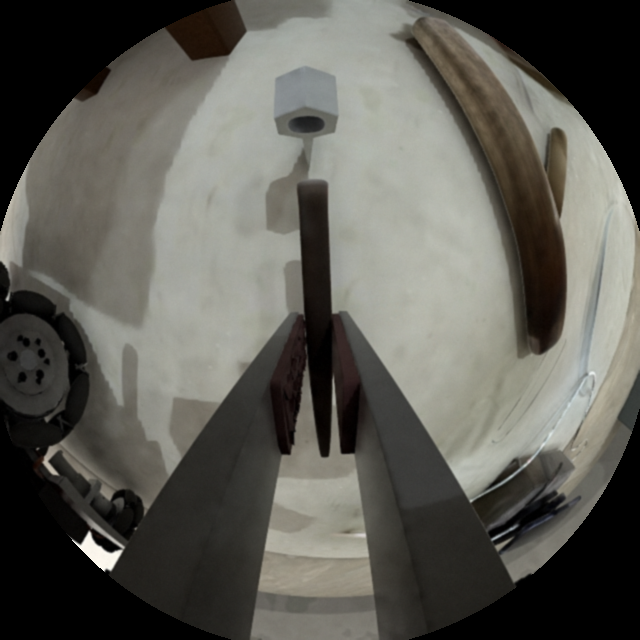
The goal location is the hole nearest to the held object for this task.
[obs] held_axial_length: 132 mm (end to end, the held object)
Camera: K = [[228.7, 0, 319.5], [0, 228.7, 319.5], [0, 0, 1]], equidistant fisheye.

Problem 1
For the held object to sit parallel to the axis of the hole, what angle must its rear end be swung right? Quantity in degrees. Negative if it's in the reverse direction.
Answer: -1
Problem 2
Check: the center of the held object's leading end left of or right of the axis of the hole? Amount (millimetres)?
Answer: Right, 2 mm
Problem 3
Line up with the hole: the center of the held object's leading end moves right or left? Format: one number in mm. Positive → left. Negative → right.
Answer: 2
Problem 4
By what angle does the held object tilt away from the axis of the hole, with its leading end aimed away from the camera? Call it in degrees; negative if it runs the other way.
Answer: -1
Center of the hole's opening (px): (306, 125)
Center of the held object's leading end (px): (312, 181)
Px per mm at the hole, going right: 2.7
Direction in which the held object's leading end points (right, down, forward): [-0.04, -0.95, -0.31]
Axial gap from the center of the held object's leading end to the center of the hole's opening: 25 mm
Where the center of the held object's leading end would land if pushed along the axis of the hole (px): (310, 124)
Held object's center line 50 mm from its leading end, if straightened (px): (316, 316)
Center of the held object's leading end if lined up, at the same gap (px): (307, 181)
